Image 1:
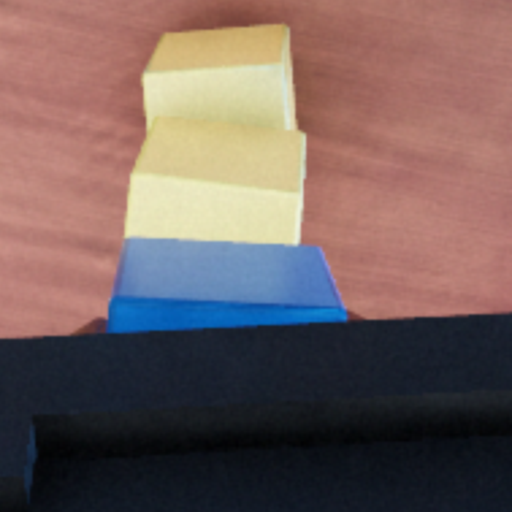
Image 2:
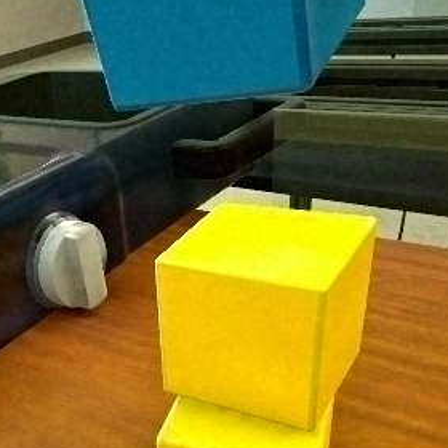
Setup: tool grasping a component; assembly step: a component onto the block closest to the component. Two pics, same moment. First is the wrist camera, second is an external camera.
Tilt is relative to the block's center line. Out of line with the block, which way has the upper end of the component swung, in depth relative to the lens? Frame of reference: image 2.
Toward the lens
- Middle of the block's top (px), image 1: (208, 264)
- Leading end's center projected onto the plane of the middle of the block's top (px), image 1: (230, 247)
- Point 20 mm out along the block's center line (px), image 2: (269, 119)

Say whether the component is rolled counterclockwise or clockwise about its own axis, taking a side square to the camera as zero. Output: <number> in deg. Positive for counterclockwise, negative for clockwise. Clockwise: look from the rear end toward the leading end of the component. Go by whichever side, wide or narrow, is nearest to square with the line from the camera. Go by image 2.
-24
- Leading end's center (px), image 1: (217, 343)

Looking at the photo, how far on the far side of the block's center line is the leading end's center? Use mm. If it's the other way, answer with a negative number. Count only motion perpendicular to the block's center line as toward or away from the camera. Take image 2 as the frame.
-1.9
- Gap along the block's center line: 29.2 mm

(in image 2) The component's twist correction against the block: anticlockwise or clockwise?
The twist correction is clockwise.

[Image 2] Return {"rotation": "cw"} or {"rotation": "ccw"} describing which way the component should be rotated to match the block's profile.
{"rotation": "cw"}

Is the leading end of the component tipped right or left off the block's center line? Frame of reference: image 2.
Right

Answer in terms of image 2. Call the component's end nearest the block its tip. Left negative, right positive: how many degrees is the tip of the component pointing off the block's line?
9°
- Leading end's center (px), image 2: (239, 60)
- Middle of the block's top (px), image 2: (266, 237)
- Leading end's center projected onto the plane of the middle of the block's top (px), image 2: (239, 243)

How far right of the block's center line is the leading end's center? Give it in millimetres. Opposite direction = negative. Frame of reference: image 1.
3.3

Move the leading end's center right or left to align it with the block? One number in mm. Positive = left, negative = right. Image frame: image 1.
3.3

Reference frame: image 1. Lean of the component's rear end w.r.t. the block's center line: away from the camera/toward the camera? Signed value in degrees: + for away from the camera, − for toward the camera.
-12
